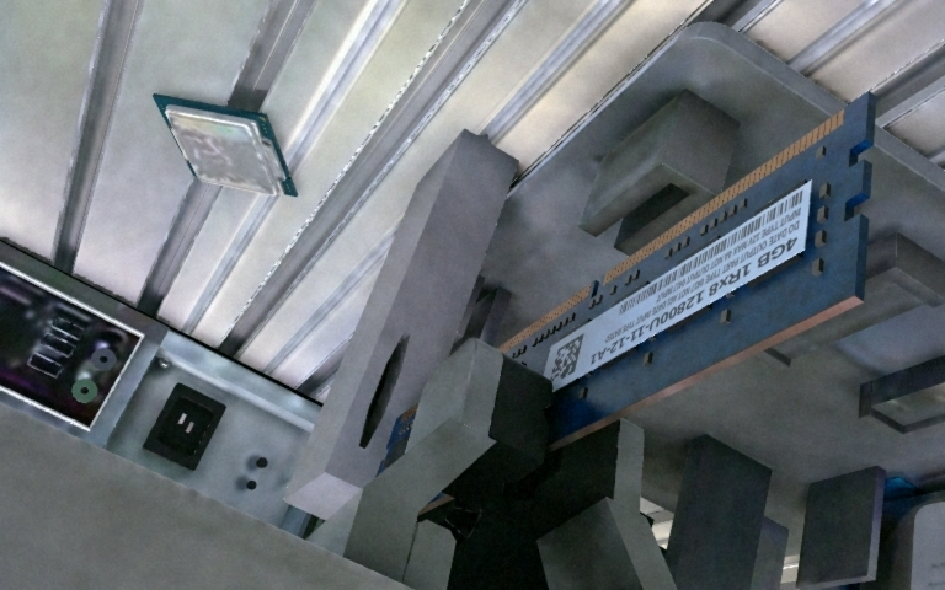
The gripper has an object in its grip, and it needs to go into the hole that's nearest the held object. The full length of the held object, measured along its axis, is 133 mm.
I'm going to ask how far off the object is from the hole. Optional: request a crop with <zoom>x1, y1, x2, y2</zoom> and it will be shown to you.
<zoom>260, 60, 790, 590</zoom>
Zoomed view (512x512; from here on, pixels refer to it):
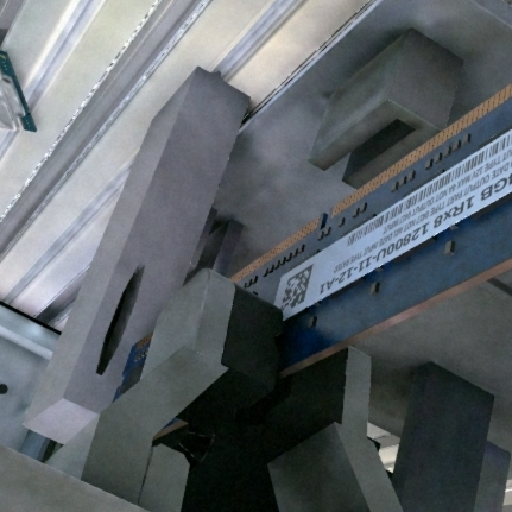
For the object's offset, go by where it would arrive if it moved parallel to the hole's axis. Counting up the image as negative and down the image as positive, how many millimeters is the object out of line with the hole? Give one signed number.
+22.0 mm
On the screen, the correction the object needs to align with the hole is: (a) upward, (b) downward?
(a) upward
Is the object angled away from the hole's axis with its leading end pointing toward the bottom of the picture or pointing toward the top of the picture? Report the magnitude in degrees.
3° down
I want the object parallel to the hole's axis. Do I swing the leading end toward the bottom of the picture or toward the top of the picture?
Up
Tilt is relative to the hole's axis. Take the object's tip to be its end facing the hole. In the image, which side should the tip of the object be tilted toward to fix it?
Right
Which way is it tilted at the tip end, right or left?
left
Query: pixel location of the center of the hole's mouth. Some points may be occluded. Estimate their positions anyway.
[121, 316]
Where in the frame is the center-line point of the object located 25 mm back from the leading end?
[162, 375]
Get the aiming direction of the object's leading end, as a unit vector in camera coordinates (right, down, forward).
[-0.47, 0.39, 0.79]
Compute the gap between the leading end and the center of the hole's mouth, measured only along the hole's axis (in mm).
4.1
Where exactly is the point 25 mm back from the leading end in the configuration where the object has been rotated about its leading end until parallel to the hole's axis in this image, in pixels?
[156, 380]
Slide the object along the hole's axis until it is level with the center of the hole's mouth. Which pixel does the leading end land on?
[107, 408]
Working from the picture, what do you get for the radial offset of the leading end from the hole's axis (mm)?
22.2
